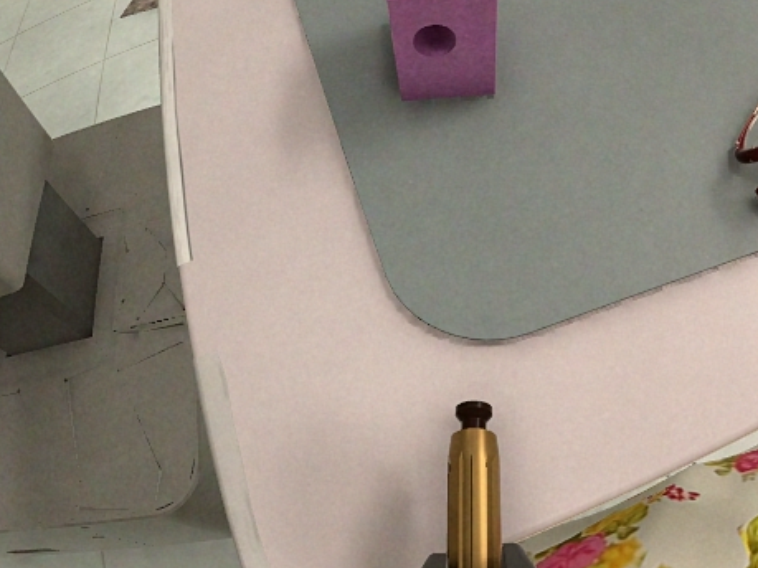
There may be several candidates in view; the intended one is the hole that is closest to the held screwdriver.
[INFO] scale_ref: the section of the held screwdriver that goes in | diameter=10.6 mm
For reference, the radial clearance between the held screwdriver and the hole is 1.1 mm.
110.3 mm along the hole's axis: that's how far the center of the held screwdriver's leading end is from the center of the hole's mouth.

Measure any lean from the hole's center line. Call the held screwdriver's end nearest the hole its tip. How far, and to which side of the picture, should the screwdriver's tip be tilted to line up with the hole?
4.5° to the left
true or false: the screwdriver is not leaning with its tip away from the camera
false
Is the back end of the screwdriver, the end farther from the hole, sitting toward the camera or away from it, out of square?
Toward the camera
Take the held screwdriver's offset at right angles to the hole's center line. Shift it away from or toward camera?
Toward
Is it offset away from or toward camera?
Away
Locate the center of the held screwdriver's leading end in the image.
[473, 407]
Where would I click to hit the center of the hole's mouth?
[434, 41]
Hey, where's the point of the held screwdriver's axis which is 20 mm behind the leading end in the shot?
[474, 497]
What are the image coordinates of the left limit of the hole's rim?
[412, 43]
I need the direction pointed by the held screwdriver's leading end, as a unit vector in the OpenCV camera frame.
[-0.01, -0.87, 0.50]
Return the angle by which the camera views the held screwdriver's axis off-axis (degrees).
63.2
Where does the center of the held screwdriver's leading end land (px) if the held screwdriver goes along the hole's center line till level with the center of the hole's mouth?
[443, 53]
